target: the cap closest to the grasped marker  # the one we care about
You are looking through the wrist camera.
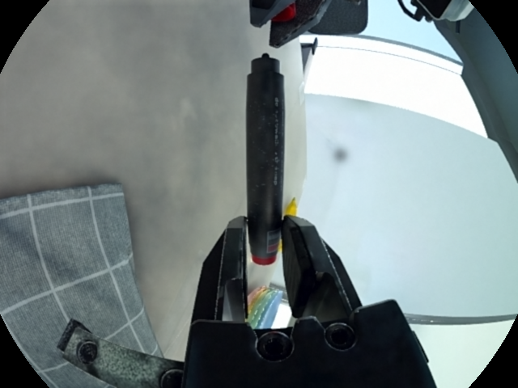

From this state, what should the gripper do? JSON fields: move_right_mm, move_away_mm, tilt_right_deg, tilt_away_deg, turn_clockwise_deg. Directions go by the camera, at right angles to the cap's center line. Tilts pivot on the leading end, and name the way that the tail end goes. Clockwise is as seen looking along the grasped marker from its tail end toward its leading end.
{"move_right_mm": 3.3, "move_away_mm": -3.4, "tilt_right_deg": -5, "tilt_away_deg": 1, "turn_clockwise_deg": 0}

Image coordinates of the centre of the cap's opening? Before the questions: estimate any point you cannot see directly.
[276, 12]

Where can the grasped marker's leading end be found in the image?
[265, 53]

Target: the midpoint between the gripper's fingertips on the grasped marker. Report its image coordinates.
[263, 222]

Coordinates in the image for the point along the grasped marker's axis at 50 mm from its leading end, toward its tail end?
[265, 152]

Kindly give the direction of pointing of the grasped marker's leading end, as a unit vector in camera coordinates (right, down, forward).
[0.00, -0.96, -0.29]

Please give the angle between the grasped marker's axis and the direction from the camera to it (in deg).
66°

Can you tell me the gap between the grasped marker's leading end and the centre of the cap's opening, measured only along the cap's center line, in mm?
24.2 mm

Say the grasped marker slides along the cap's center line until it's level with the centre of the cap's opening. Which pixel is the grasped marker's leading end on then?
[269, 15]

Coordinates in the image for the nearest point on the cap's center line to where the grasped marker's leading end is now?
[272, 51]

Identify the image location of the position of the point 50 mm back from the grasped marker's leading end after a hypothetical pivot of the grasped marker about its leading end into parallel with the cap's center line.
[256, 151]

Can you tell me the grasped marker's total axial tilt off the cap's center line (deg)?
5°
